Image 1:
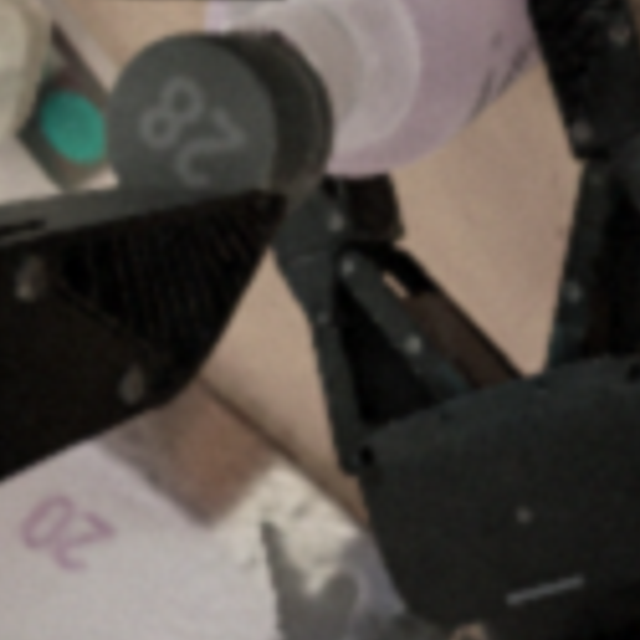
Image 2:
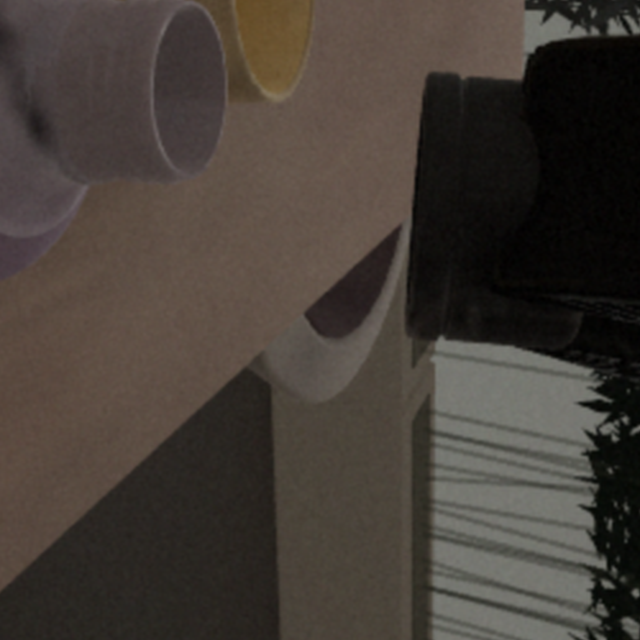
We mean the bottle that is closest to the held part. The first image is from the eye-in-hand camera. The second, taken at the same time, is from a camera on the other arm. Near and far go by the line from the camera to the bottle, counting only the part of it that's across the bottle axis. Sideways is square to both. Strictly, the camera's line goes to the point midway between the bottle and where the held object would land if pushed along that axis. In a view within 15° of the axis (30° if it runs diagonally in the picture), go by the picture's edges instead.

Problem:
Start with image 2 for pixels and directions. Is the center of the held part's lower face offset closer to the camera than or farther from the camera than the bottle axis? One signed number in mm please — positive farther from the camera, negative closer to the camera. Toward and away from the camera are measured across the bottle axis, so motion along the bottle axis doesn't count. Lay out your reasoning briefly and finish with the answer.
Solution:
Image 2: leading end at (415, 204), bottle at (191, 91)
Image 1: leading end at (249, 126), bottle at (261, 83)
Let g be the gap along the axis, d the offset away from image 2's camera, and s the offset downward in image 2
s ≈ 13.0 mm
In image 2 it looks 26.0 mm out along the axis: 0.9 g + 0.44 d - 0.02 s = 26.0
In image 1 it looks 5.2 mm across the axis (down is positive): -0.99 d + 0.14 s = 5.2
Solving: g = 30.8 mm, d = -3.4 mm
Final answer: -3.4

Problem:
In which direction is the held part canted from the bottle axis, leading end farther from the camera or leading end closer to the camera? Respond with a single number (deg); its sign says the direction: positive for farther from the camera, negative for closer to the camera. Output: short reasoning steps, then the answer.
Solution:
If it were straight, the held part would be seen about 77° from end-on
It's seen about 91° from end-on
Its tail end leans 91 - 77 = 14° farther from the camera, so its leading end points closer to the camera
Final answer: -14

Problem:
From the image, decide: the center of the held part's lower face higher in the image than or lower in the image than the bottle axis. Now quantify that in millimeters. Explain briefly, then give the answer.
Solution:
Leading end at (415, 204), bottle at (191, 91)
Gap along the axis ≈ 30.9 mm
Pushed straight on, it lands at (176, 188)
Its miss has a component of 98.2 px down in the image
Scale that way ≈ 7.57 px/mm
Offset = 98.2 / 7.57 = 13.0 mm
Final answer: lower, 13.0 mm

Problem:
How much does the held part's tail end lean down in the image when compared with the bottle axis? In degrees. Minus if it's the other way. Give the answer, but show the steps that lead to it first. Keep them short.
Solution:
Leading end at (415, 204)
10 mm back along its center line: (506, 212)
If it were straight, that would be at (506, 210)
The difference has a component of 2.7 px down in the image
At about 8.93 px/mm, that's 2.7 / 8.93 = 0.3 mm
Its tail end leans asin(0.3 / 10) = 2° that way, so its leading end points up in the image
Final answer: 2
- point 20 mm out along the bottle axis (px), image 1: (207, 112)
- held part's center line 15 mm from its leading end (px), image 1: (195, 130)
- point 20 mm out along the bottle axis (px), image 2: (337, 92)
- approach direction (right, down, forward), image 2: [-0.87, -0.05, 0.49]
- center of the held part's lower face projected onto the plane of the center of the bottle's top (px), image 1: (329, 80)

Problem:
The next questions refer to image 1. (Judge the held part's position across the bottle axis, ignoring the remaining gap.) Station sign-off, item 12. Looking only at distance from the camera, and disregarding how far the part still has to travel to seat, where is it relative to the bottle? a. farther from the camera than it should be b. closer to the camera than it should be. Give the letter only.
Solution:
b

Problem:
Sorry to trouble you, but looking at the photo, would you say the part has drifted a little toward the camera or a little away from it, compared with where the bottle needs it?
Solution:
toward
